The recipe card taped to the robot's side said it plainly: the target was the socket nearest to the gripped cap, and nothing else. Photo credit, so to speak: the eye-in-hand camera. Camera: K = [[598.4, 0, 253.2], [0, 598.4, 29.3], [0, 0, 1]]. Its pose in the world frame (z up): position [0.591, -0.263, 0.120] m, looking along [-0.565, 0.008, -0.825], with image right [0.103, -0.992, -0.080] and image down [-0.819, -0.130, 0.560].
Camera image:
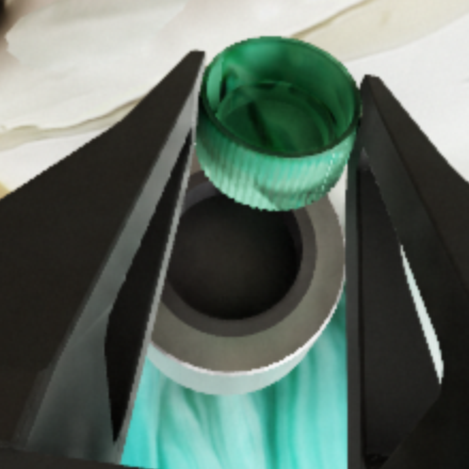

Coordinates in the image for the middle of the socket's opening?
(232, 243)
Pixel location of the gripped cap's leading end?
(270, 145)
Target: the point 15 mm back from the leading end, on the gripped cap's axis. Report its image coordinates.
(280, 97)
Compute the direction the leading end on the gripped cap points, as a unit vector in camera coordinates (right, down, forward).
[-0.11, 0.74, 0.67]
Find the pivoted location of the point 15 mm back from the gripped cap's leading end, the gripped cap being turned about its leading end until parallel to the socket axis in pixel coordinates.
(278, 107)
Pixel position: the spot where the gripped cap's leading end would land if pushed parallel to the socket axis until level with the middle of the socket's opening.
(259, 200)
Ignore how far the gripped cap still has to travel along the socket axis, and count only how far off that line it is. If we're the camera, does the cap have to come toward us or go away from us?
toward us
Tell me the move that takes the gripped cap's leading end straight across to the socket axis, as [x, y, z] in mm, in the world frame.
[-3.2, 5.2, 10.7]
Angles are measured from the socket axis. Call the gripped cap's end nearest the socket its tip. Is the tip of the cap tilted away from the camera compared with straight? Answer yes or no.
no
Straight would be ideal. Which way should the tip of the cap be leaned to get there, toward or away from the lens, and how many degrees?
Away from the lens, 9°
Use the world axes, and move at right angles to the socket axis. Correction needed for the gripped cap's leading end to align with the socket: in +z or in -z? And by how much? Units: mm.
+z, 10.7 mm
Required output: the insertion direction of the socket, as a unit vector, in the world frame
[-0.96, 0.00, -0.28]
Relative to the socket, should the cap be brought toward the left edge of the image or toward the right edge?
It should be brought toward the left edge.
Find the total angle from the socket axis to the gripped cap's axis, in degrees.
9°
